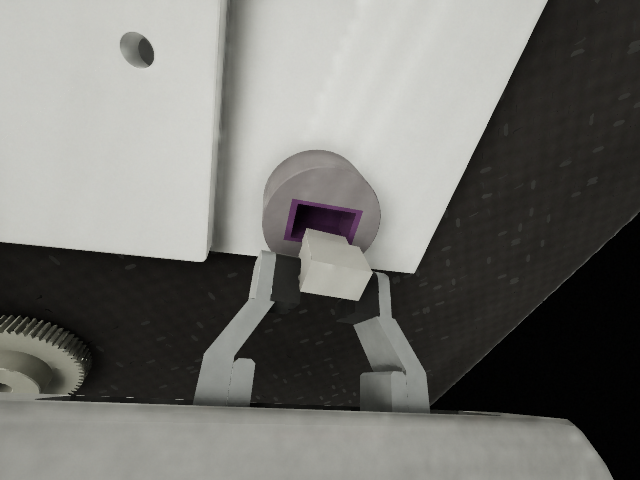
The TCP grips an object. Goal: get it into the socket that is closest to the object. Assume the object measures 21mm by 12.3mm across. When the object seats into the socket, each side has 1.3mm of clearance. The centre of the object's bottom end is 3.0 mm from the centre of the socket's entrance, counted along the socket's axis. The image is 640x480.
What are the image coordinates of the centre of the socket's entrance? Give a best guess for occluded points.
(323,225)
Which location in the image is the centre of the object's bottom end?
(323,241)
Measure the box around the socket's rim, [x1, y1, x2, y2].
[290, 203, 356, 244]
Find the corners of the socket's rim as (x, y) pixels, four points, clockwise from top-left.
(297,203), (356,213), (345,244), (290,237)
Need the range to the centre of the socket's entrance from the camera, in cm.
11.5 cm
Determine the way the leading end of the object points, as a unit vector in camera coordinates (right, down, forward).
[-0.16, -0.50, 0.85]
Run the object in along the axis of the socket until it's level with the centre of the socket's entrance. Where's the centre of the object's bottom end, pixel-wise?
(321,237)
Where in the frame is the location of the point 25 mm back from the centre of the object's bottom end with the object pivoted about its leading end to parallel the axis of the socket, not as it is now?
(335,281)
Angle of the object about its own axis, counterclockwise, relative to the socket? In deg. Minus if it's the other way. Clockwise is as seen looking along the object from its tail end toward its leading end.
-5
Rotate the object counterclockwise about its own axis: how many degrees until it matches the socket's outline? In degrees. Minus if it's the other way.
5
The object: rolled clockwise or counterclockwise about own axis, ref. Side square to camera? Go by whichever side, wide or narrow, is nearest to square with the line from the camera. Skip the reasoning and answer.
Clockwise
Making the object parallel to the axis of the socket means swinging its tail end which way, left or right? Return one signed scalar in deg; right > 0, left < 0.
-1
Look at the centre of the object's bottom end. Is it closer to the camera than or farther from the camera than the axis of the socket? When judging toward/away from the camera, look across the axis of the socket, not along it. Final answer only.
Farther
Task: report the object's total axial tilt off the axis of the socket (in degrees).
1°
